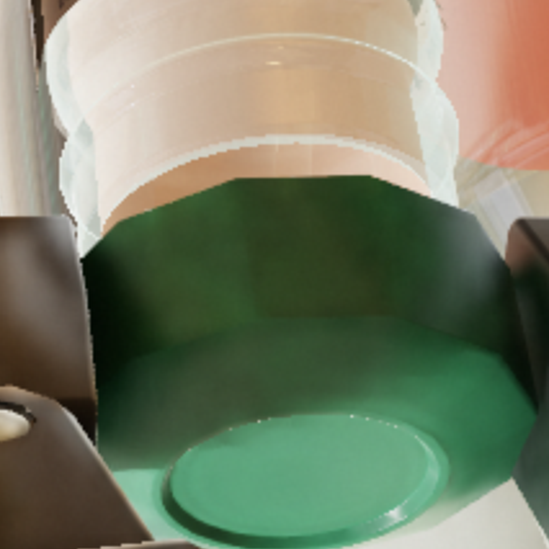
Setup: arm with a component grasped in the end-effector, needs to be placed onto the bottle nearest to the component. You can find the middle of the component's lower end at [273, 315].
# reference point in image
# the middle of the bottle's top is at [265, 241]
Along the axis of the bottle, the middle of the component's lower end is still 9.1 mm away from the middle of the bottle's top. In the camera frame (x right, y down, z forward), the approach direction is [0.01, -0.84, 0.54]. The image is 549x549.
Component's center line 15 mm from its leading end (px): [294, 460]
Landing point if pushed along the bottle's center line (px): [262, 230]
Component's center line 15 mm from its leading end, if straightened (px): [293, 467]

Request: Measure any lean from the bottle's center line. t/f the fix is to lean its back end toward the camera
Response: false

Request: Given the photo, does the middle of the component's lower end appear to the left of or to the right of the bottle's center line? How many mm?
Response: 0 mm

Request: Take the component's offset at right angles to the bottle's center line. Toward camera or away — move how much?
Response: 2 mm away from the camera.

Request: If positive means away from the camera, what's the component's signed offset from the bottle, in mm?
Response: -2 mm

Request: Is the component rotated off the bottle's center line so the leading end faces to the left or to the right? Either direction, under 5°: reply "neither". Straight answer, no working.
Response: neither
